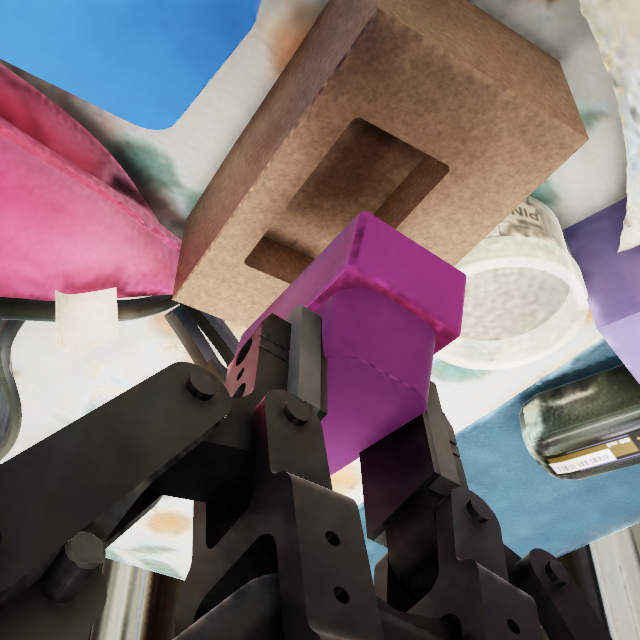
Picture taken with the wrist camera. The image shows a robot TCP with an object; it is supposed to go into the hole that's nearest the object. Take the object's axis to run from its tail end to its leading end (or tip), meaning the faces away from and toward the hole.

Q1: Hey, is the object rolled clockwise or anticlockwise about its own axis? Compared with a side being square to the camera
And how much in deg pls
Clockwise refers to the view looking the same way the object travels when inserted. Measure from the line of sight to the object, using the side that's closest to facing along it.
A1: clockwise, 25 degrees
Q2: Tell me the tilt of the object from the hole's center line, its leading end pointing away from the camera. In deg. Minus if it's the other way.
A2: 1
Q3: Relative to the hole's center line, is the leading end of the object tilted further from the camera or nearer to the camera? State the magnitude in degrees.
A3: further, 1 degree
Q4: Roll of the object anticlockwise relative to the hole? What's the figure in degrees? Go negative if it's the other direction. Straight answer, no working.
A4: 0
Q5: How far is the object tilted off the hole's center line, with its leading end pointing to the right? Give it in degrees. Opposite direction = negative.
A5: 11
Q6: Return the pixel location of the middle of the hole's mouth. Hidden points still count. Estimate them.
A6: [340, 218]
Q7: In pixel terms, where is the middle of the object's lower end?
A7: [344, 309]
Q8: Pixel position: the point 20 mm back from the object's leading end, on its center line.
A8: [330, 367]
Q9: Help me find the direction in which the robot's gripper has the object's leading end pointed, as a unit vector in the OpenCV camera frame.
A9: [0.20, -0.73, 0.65]
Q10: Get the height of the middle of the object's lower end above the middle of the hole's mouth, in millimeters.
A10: 36 mm
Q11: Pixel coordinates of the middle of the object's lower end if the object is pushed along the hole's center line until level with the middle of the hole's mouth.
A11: [342, 218]
